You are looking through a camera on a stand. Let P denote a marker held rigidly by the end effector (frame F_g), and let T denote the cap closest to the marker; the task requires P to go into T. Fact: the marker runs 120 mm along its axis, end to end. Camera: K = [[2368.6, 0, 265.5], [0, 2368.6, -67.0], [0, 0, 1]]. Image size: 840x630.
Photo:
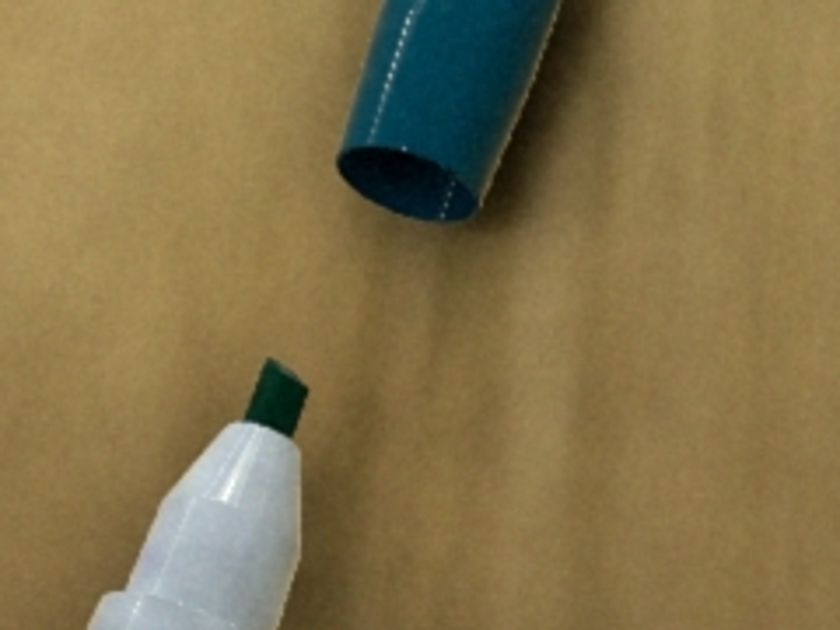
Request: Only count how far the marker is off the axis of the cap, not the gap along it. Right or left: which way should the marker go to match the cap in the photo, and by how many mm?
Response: Right, 4.6 mm
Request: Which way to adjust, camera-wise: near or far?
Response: Far.
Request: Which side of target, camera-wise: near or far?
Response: Near.
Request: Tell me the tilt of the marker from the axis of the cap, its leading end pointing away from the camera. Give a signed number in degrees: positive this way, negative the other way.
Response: 1
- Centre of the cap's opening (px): [406, 184]
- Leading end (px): [288, 360]
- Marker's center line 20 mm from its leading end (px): [207, 581]
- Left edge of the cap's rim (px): [339, 160]
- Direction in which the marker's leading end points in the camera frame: [0.33, -0.80, 0.50]
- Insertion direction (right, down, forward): [0.33, -0.81, 0.49]
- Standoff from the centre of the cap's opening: 21.3 mm
